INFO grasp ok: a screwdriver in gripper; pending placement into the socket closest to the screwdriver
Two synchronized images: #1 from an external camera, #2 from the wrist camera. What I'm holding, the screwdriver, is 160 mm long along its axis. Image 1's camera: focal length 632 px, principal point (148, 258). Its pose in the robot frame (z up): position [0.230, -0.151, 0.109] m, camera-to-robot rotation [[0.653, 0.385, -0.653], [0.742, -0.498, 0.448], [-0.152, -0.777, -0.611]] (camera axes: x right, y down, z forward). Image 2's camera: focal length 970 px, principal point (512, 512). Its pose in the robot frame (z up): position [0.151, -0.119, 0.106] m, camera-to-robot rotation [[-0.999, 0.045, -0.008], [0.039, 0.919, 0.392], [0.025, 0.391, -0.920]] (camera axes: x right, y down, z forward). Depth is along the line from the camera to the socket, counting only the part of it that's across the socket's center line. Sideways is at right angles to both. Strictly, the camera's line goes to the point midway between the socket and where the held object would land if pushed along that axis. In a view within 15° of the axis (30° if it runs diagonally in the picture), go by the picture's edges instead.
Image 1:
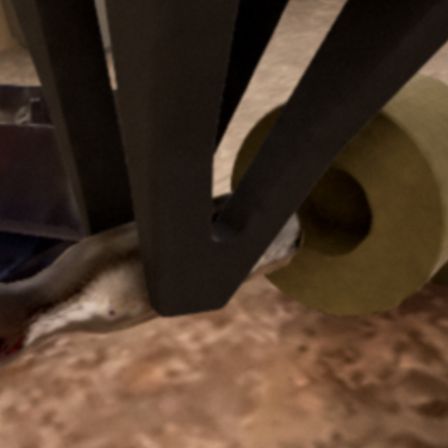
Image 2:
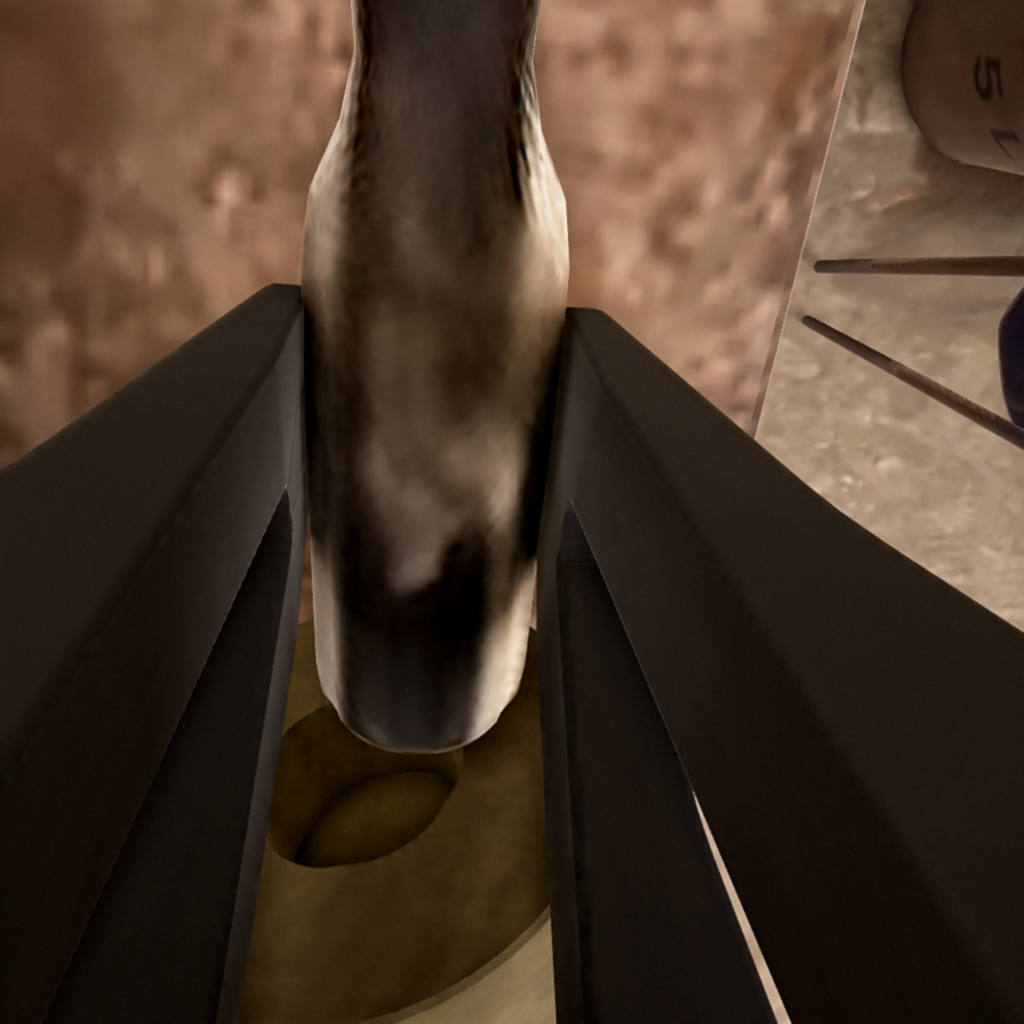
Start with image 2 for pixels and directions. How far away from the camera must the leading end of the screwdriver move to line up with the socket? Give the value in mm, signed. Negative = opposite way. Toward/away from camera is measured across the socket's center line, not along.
-0.5

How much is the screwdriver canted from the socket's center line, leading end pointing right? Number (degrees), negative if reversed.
-14

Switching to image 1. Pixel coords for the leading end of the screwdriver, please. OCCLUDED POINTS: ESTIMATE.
(280, 221)

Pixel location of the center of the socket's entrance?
(324, 211)

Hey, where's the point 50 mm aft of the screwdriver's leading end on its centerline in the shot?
(65, 300)

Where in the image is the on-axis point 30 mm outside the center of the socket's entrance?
(241, 263)

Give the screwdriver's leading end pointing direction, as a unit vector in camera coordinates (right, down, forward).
[0.82, -0.29, 0.49]

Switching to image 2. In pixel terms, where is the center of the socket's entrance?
(356, 771)

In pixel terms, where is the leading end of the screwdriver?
(420, 701)

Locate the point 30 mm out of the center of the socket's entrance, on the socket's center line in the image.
(248, 516)

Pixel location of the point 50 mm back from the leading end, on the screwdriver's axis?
(434, 124)

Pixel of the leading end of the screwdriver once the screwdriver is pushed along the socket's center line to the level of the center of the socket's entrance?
(431, 735)

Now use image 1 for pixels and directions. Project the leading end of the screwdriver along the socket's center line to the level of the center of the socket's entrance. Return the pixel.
(292, 214)
